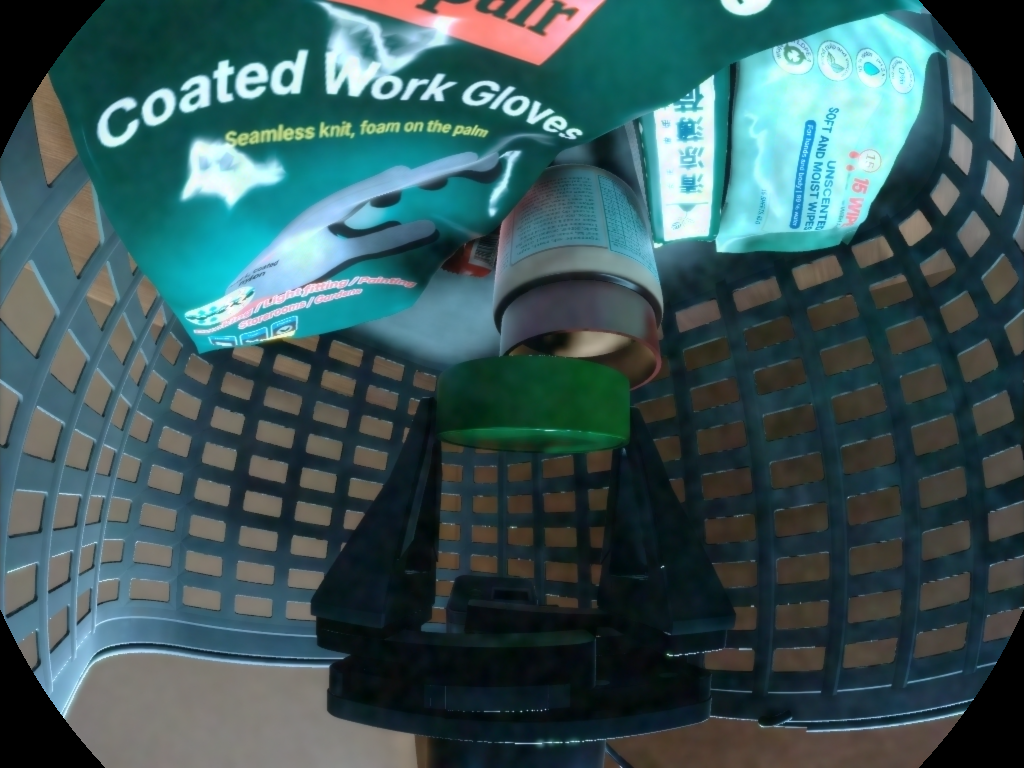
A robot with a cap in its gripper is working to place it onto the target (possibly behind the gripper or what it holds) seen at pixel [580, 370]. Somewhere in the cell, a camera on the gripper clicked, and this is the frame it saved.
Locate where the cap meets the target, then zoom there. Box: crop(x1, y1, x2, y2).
crop(330, 200, 740, 610)
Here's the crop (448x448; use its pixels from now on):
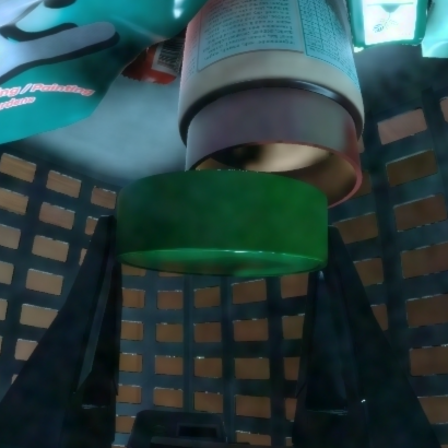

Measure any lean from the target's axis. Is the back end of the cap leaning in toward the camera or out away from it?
away

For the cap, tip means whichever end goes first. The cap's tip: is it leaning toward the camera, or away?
toward

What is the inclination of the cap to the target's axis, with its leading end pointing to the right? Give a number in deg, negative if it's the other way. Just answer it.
1

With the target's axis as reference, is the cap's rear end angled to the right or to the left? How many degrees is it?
Left, 1°

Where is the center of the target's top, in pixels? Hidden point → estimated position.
[273, 186]

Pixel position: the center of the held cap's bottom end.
[222, 204]

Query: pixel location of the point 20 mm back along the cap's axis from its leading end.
[220, 265]

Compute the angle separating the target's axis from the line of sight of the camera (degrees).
65°

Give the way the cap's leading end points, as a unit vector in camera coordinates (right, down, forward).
[0.04, -0.96, 0.27]

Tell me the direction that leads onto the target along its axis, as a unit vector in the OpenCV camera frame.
[0.05, -0.92, 0.39]

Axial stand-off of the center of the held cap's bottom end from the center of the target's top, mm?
6.7 mm

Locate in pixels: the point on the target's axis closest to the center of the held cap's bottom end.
[274, 205]

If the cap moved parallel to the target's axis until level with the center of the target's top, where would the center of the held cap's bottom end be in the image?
[223, 185]
